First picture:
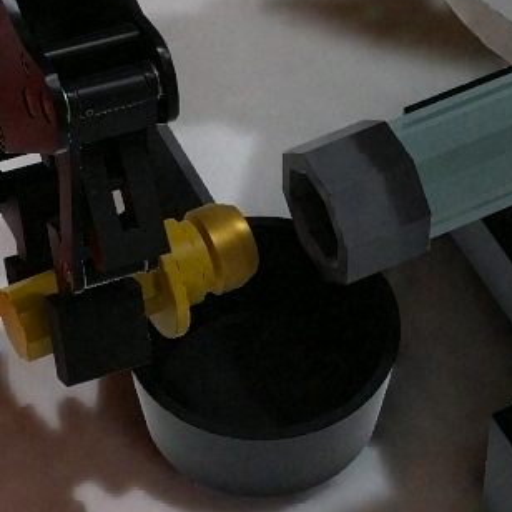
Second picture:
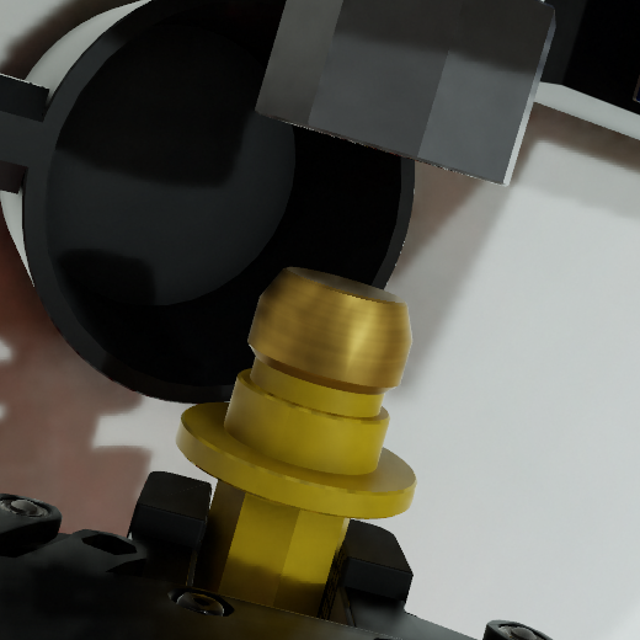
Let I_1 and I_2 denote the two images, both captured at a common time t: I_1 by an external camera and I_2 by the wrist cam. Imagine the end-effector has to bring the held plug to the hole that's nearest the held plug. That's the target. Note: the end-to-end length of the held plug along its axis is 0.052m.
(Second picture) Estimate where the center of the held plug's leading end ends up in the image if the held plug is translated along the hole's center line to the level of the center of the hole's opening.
(385, 151)

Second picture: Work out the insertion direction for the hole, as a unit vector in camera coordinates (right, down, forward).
[0.28, -0.96, -0.03]

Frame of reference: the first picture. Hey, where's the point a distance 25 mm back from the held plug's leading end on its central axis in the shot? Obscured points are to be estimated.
(133, 279)

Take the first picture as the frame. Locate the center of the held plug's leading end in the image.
(243, 238)

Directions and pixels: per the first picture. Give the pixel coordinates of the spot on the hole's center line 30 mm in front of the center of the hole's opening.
(184, 270)

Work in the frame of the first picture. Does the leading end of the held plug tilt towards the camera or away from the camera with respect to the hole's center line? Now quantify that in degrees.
1° away

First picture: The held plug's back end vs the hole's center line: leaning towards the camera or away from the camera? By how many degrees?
1° towards

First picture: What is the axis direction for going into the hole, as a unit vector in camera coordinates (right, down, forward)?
[0.87, -0.36, 0.32]

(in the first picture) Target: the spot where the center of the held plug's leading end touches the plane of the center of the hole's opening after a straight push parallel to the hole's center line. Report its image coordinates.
(311, 210)

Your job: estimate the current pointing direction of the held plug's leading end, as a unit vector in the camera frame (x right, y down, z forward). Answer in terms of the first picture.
[0.87, -0.35, 0.34]

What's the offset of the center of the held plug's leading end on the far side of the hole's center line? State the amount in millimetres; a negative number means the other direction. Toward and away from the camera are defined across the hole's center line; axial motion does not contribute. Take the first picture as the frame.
-0.8

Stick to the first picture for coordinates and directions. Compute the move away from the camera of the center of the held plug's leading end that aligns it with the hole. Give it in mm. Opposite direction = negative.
0.8

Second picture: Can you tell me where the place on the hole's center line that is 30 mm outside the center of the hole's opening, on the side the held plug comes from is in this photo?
(310, 397)

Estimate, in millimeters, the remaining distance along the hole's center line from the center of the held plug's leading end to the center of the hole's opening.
15.9 mm

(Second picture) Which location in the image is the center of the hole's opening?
(383, 150)

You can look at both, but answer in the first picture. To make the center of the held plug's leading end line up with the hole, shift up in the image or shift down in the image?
down

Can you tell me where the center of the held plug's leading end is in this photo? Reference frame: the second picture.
(345, 284)

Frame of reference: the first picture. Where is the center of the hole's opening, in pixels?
(313, 218)

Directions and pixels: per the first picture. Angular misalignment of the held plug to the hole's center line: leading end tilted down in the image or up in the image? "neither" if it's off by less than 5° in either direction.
neither
